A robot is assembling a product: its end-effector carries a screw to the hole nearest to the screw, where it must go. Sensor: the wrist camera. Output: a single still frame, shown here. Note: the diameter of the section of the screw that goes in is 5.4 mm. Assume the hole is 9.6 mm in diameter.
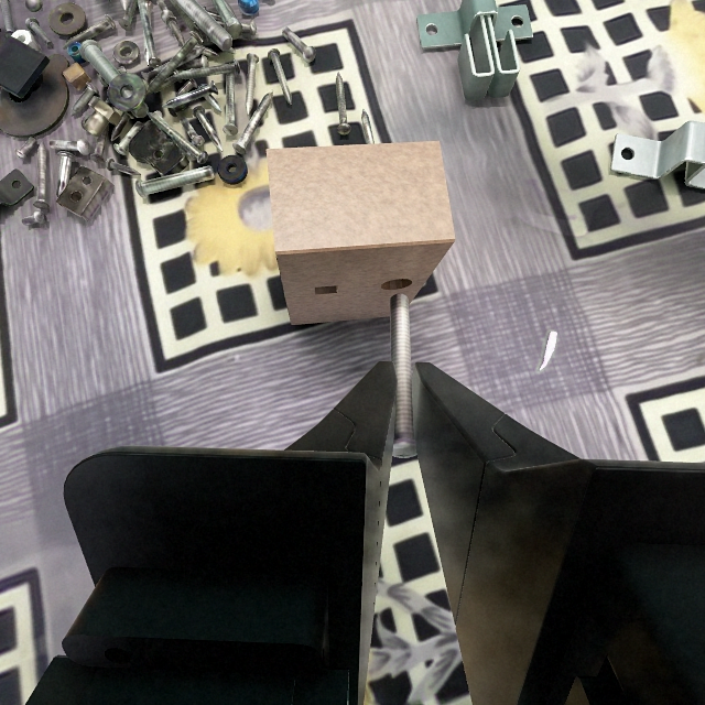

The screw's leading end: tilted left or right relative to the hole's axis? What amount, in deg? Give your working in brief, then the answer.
Leading end at (398, 297)
30 mm back along its center line: (401, 386)
If it were straight, that would be at (412, 397)
The difference has a component of 9.0 px left
At about 3.64 px/mm, that's 9.0 / 3.64 = 2.5 mm
Its rear end leans asin(2.5 / 30) = 5° that way, so its leading end points right
Answer: Right, 5°
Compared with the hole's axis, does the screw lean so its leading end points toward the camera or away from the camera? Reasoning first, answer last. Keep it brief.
If it were straight, the screw would be seen about 74° from end-on
It's seen about 51° from end-on
Its rear end leans 74 - 51 = 23° toward the camera, so its leading end points away from the camera
Answer: Away
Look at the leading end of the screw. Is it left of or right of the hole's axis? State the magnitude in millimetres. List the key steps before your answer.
Leading end at (398, 297), hole at (396, 284)
Gap along the axis ≈ 4.2 mm
Pushed straight in, it lands at (397, 284)
Its miss has a component of 0.8 px right
Scale that way ≈ 3.34 px/mm
Offset = 0.8 / 3.34 = 0.2 mm
Answer: Right, 0.2 mm
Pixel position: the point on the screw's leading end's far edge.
(399, 303)
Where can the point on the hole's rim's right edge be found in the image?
(412, 282)
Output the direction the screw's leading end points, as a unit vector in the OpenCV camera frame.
[0.03, -0.85, 0.53]
